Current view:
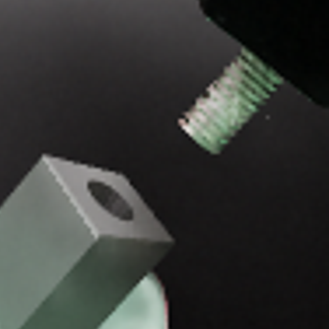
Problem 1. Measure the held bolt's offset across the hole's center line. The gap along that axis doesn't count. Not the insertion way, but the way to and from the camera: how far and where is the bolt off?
3 mm too far from the camera
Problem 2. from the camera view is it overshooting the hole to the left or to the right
to the right
